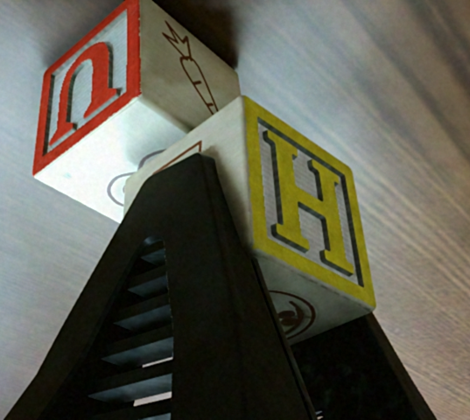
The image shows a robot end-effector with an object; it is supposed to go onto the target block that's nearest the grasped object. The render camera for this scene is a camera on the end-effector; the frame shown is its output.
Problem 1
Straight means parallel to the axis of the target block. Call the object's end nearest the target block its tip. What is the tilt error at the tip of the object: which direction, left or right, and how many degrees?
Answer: Right, 3°

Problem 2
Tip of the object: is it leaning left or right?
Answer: Right.

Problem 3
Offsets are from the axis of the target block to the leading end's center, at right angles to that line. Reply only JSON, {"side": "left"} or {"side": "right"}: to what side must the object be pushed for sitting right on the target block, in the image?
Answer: {"side": "left"}

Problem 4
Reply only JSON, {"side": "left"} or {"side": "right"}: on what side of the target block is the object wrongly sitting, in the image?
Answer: {"side": "right"}

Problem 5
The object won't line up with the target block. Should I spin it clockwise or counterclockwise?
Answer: Spin it 5° clockwise.

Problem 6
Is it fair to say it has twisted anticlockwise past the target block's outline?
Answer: Yes

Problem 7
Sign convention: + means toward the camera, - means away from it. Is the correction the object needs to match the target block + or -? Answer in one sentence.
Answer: The correction is -.

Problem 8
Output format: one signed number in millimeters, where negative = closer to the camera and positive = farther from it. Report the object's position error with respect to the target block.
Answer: -4

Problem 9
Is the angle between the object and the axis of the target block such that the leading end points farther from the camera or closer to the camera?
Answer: Closer

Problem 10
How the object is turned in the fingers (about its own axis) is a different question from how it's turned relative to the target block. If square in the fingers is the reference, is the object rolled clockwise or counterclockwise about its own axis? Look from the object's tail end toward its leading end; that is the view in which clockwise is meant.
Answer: Counterclockwise
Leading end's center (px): (238, 171)
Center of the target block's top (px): (144, 176)
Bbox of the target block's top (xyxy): [28, 93, 255, 241]
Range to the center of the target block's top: 12.8 cm
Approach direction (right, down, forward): [-0.09, -0.79, 0.60]
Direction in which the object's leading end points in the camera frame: [-0.04, -0.82, 0.57]
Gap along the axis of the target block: 3 mm
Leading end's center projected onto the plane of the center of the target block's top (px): (237, 157)
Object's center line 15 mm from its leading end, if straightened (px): (247, 238)
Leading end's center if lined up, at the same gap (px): (144, 191)
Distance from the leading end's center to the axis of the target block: 18 mm
